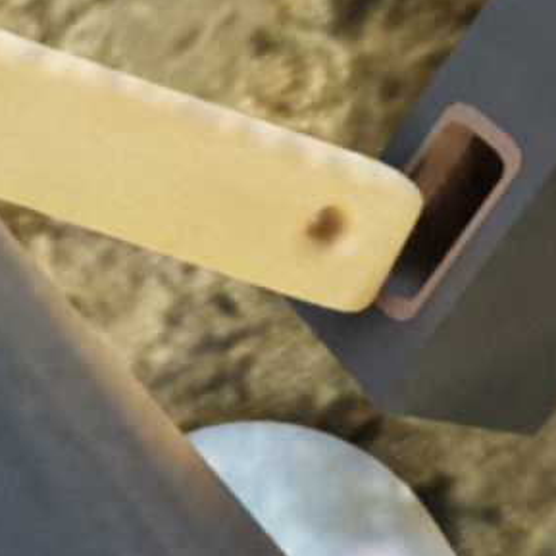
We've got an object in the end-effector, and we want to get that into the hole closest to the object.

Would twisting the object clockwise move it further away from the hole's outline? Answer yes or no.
No

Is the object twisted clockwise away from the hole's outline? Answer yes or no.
No

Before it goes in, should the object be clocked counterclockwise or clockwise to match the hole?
clockwise

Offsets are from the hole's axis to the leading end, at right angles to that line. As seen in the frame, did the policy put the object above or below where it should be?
Below

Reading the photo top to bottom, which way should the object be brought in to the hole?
Toward the top

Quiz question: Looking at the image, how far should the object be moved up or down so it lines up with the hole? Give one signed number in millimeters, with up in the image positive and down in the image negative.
+8 mm

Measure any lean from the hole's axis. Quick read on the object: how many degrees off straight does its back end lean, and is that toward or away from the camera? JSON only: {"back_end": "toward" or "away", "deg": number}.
{"back_end": "away", "deg": 5.8}

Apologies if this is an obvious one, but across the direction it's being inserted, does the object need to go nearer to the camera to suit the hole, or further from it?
nearer

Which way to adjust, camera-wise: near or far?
Near.

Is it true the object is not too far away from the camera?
No

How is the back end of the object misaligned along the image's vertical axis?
Tilted up

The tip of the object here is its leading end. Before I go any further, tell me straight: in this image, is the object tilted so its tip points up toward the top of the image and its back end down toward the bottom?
No
